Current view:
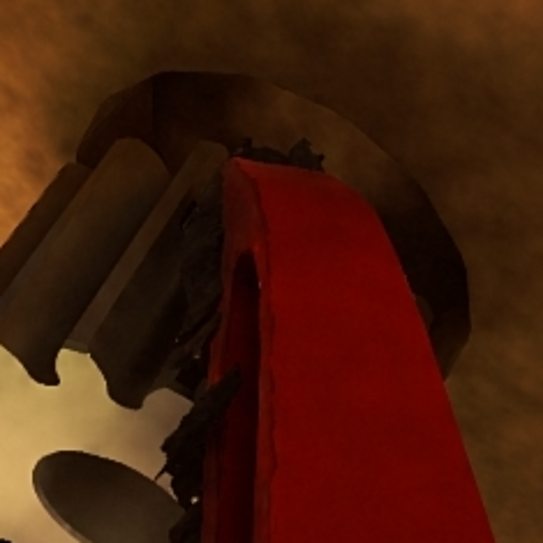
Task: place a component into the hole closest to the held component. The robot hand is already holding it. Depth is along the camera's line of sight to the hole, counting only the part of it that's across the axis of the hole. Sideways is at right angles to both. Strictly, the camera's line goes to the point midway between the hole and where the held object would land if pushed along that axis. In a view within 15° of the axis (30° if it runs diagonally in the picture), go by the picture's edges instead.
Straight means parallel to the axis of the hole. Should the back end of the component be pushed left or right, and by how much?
Left, 4°
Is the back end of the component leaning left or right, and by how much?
Right, 4°
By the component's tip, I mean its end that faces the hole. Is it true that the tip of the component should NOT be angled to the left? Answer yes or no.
yes
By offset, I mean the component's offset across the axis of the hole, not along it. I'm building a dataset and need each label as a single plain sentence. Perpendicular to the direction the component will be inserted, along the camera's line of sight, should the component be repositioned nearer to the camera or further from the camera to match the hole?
It should be repositioned nearer to the camera.
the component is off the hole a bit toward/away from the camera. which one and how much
away, 3 mm
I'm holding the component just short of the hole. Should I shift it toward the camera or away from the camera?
I should shift it toward the camera.
